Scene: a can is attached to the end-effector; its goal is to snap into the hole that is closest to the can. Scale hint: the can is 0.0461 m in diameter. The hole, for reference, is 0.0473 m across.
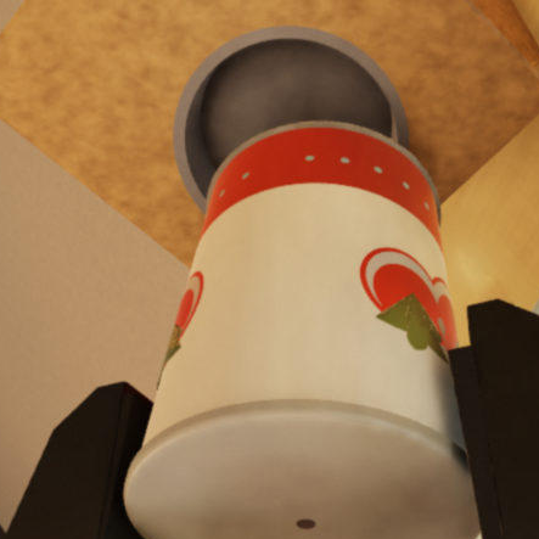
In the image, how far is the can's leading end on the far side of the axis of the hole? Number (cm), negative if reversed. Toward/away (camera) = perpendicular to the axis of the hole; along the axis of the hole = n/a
0.75

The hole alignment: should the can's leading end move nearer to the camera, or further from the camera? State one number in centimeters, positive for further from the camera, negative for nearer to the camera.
-0.75

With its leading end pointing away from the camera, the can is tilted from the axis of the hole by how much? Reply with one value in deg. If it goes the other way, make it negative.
-17

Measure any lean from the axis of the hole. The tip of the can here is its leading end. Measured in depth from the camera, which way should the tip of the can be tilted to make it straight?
Away from the camera

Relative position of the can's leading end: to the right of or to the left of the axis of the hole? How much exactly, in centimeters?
0.88 cm right

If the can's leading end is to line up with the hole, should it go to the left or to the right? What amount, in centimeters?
0.88 cm left

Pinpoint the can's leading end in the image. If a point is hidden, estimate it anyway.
(323, 220)

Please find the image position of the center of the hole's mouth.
(291, 146)

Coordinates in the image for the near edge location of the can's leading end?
(341, 121)

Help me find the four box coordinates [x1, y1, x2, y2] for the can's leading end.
[206, 120, 440, 300]

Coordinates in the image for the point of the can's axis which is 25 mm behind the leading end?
(317, 316)

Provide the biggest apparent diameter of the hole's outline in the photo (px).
213

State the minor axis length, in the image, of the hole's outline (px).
202

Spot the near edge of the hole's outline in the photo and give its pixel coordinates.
(305, 39)

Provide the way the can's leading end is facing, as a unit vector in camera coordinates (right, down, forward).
[0.02, -0.62, 0.79]

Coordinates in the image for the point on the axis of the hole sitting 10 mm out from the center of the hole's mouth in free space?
(288, 160)

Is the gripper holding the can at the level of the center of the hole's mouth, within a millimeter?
No
